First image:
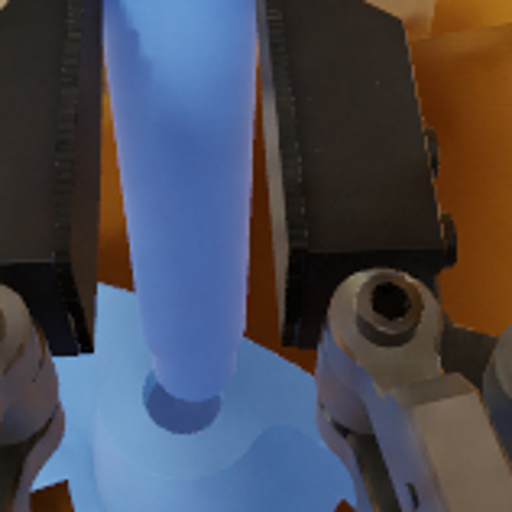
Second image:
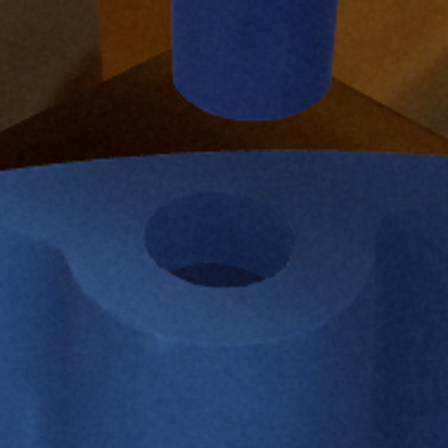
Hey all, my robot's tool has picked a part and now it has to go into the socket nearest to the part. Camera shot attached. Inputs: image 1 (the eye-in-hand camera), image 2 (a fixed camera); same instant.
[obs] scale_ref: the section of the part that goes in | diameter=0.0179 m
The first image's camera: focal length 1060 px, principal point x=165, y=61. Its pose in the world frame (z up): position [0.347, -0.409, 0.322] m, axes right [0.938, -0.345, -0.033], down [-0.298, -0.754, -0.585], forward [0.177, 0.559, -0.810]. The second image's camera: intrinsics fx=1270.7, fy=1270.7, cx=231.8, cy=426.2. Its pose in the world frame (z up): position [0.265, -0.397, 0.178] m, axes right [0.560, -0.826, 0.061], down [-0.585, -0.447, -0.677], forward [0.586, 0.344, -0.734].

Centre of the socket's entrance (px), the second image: x=219, y=237
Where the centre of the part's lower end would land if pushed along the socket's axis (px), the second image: x=239, y=232
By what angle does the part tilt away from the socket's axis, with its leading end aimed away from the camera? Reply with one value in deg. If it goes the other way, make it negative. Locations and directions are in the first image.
-4
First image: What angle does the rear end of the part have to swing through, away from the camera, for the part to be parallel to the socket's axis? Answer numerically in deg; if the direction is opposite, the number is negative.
-4
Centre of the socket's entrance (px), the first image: x=183, y=393
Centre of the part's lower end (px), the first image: x=194, y=362
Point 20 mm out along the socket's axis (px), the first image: x=181, y=362
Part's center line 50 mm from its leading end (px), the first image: x=189, y=246
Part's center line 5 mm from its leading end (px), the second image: x=253, y=43
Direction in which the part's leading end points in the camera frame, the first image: [0.04, 0.64, 0.77]
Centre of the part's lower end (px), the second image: x=252, y=84
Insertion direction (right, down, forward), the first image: [0.03, 0.59, 0.81]
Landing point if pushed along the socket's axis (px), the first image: x=195, y=395
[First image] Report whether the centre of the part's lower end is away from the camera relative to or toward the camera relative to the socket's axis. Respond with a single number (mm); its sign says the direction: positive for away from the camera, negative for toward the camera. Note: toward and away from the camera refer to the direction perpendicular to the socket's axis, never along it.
-0.6
